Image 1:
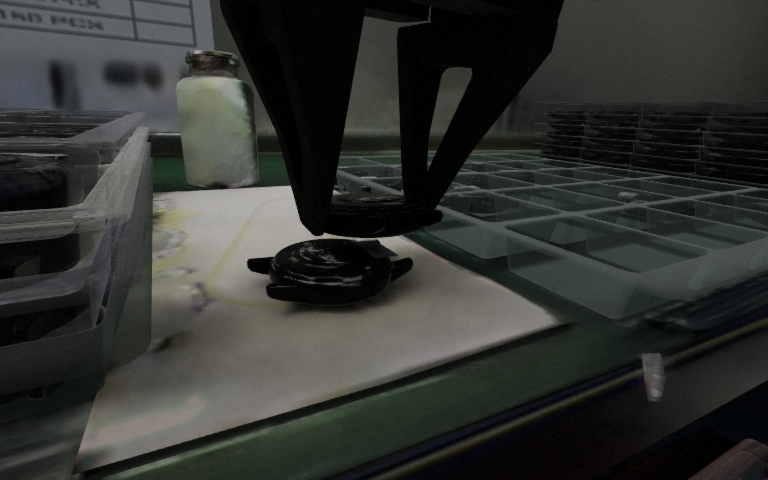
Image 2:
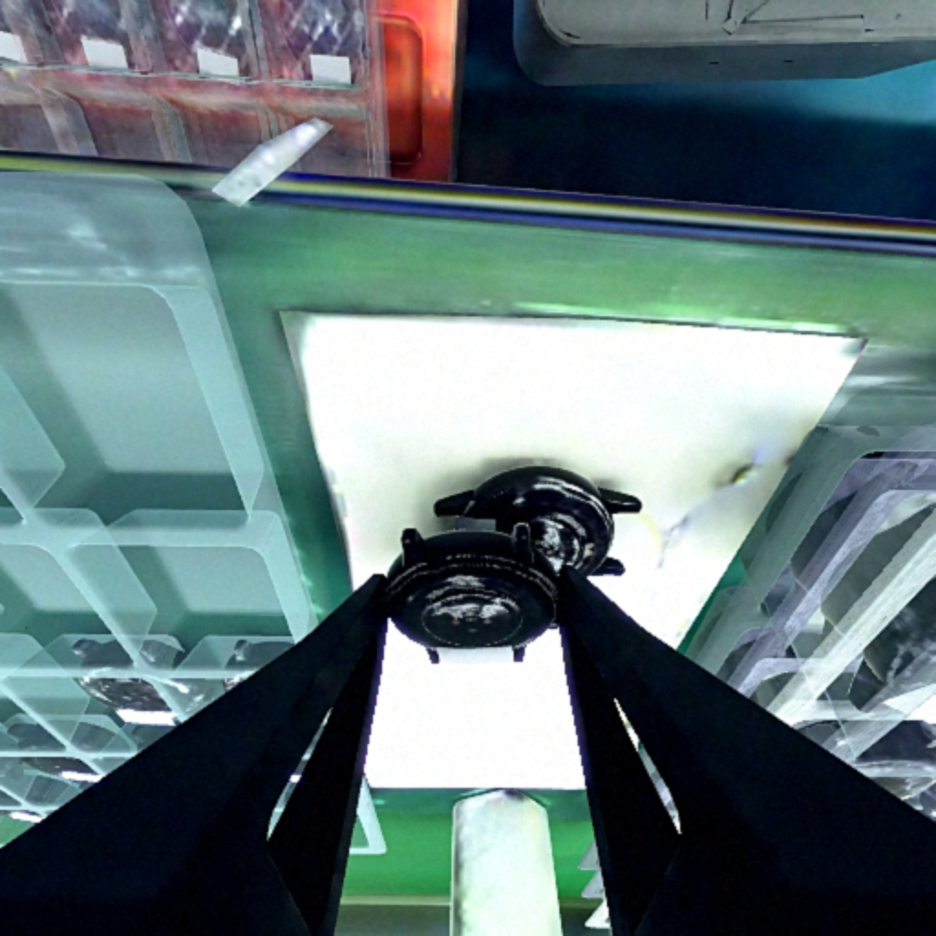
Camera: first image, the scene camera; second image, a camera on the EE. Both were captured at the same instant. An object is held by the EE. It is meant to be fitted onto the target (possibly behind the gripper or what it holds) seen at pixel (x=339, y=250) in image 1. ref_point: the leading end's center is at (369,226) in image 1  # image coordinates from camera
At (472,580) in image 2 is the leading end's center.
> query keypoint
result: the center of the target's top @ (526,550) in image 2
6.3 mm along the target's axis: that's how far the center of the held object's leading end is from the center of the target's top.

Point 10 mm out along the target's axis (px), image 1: (339,224)
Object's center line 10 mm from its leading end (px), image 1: (369,201)
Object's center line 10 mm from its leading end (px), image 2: (471,614)
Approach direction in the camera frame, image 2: [0.00, -0.57, 0.82]
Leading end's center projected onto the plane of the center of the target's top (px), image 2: (471,563)
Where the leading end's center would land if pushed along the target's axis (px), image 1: (368,242)
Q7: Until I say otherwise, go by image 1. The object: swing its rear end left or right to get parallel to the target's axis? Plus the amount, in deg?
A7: 1° right
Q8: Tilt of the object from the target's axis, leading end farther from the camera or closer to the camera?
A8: Closer
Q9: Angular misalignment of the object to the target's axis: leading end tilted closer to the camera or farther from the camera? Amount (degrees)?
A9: 5° closer
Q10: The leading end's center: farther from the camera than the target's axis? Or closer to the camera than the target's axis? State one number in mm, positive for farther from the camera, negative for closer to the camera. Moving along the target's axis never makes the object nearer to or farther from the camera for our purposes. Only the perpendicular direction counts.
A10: 11.0
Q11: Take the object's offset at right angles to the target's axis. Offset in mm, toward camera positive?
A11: -11.0 mm
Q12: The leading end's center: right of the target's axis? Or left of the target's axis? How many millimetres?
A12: 11.1 mm right
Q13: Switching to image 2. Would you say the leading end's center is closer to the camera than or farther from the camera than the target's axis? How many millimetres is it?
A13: 3.4 mm farther
